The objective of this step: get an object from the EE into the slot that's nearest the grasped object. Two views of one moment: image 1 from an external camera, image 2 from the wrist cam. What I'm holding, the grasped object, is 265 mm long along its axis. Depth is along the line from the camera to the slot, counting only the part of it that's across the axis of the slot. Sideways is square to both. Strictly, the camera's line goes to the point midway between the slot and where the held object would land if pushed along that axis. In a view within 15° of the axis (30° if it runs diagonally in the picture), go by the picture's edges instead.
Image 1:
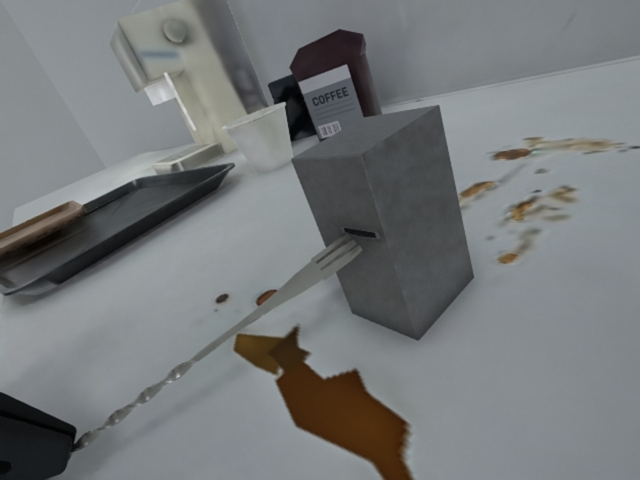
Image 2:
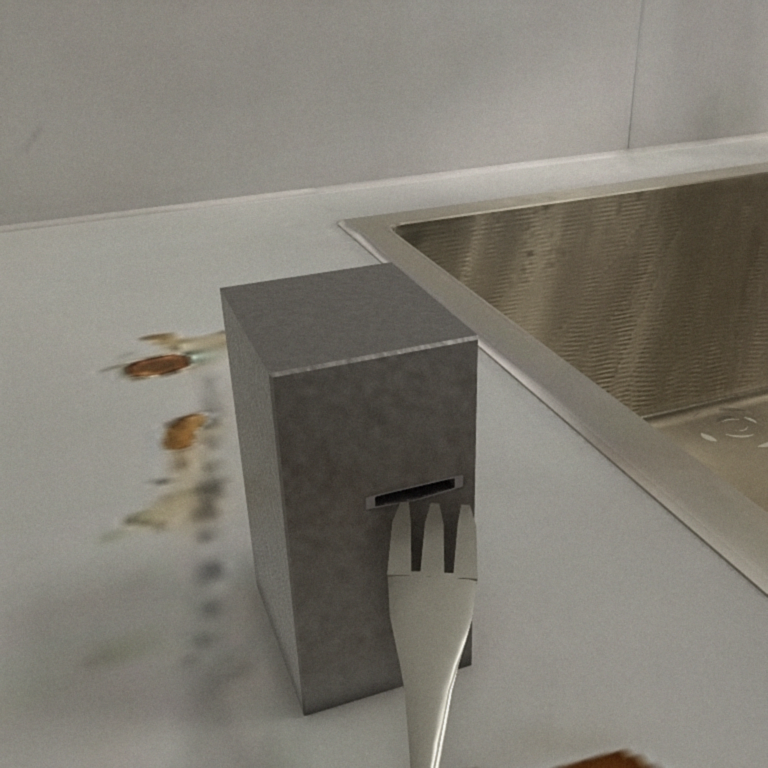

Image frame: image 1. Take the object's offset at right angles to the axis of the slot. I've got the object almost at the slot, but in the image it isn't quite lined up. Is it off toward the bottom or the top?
bottom

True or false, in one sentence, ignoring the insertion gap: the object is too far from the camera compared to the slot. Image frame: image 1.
False, it is not too far from the camera.

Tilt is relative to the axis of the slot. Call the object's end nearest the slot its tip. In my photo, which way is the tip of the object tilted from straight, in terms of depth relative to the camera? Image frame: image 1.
Toward the camera

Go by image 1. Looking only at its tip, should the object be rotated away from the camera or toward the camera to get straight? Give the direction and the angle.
Away from the camera, 27°
